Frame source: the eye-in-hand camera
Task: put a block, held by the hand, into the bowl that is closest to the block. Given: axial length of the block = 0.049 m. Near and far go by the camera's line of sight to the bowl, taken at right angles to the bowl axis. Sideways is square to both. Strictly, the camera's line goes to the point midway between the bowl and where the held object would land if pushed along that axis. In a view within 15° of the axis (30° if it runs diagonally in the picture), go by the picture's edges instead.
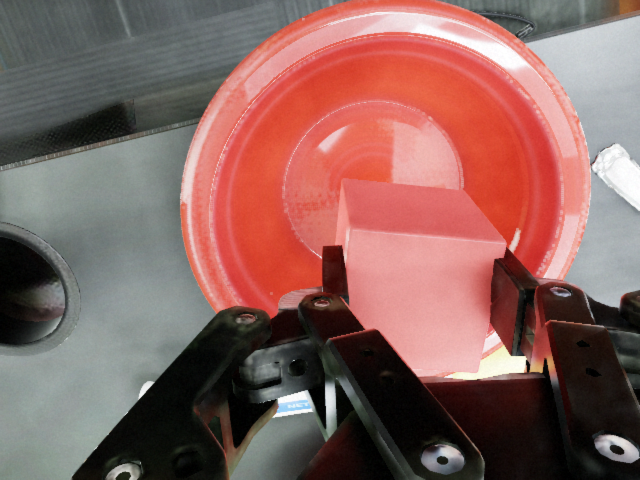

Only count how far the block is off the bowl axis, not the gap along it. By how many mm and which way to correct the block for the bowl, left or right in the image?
0.9 mm left
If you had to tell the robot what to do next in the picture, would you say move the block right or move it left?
I'd say move it left.
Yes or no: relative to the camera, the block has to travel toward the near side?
No
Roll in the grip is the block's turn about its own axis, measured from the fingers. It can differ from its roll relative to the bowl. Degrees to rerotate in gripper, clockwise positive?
-8°
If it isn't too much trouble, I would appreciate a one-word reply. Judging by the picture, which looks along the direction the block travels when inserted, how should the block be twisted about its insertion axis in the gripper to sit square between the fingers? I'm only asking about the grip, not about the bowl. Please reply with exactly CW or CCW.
CCW
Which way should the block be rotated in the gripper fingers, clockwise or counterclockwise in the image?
Counterclockwise
